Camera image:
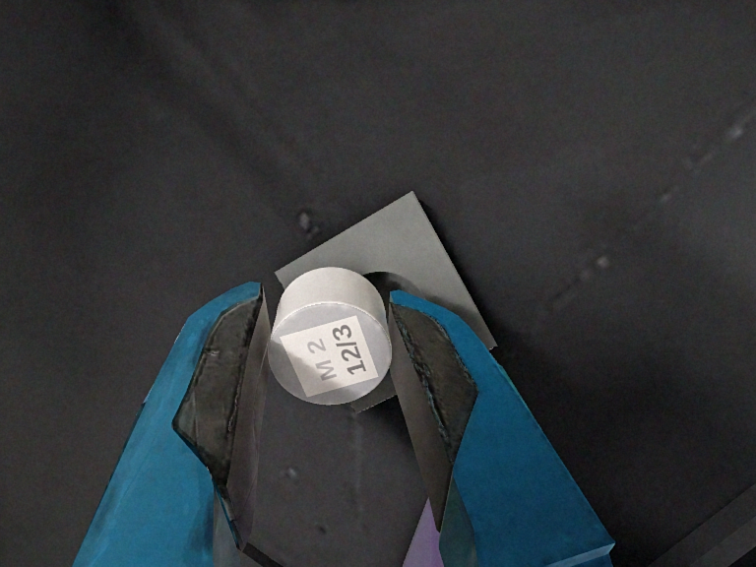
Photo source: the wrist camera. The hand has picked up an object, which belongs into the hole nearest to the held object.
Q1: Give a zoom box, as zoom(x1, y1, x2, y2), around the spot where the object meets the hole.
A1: zoom(190, 180, 500, 490)
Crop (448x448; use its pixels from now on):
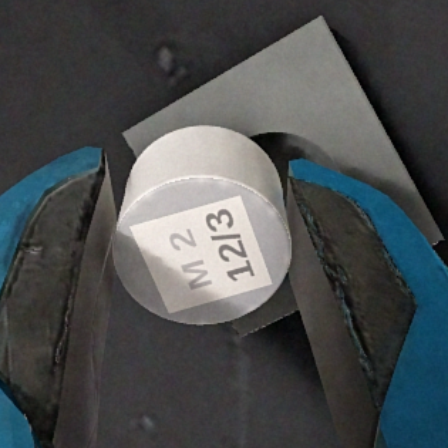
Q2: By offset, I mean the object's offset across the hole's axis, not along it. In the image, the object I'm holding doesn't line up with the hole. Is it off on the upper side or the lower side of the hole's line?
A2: upper
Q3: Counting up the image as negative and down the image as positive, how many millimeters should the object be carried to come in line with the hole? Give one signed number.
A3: +6 mm
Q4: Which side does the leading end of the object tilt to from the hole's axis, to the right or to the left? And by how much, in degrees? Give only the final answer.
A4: 13.5° left
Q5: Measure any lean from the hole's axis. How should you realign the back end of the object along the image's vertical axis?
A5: Tilt it up
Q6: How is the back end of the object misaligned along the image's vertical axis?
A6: Tilted down
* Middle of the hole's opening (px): [275, 204]
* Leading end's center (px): [205, 197]
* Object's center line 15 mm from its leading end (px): [204, 227]
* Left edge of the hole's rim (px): [204, 202]
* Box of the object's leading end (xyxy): [126, 125, 281, 261]
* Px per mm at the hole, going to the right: 3.3
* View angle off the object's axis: 28.6°
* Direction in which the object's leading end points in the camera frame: [-0.10, -0.40, 0.91]
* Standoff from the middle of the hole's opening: 0.019 m
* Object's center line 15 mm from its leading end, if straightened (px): [188, 211]
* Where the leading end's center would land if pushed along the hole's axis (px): [221, 183]
